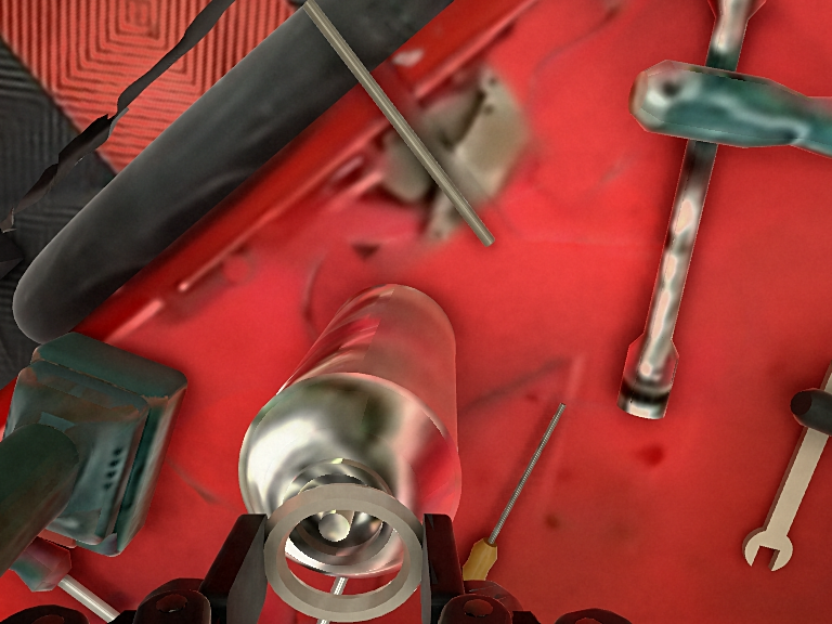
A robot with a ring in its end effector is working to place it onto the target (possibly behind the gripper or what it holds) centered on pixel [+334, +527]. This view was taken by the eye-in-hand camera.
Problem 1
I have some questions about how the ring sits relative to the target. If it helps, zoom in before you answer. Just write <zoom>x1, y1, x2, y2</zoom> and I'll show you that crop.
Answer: <zoom>240, 394, 470, 624</zoom>
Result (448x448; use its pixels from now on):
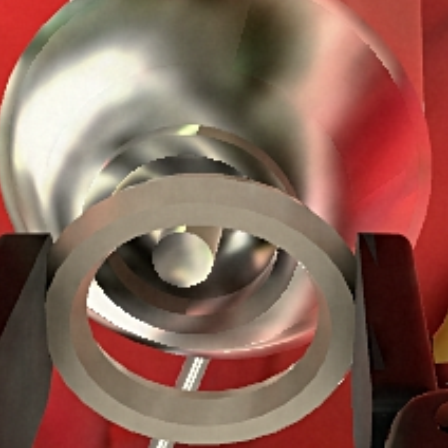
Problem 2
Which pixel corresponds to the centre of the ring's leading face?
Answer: [204, 296]
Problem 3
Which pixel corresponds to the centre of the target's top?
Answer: [182, 259]
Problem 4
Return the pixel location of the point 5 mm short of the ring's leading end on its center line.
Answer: [201, 326]
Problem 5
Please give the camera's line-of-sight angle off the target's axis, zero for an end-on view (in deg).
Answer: 33
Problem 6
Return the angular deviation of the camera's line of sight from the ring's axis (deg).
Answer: 43
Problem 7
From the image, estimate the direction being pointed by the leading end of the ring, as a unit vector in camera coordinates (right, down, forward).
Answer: [-0.02, -0.39, 0.92]
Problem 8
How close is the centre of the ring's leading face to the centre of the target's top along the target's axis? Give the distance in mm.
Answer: 6.4 mm
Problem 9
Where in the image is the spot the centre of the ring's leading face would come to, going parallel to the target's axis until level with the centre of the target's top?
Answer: [212, 268]
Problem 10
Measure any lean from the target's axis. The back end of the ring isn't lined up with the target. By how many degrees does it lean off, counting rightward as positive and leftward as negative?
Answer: +6°
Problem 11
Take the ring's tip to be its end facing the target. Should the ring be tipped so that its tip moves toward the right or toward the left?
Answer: Its tip should move toward the right.
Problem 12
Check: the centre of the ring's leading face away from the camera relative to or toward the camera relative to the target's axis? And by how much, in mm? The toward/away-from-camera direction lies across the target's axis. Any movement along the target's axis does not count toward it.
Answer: 0.1 mm away
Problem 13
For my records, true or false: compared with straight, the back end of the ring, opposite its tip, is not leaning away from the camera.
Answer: False
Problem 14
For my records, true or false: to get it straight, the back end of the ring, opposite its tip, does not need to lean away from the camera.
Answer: True
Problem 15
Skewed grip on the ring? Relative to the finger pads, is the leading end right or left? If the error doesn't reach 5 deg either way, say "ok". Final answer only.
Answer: ok
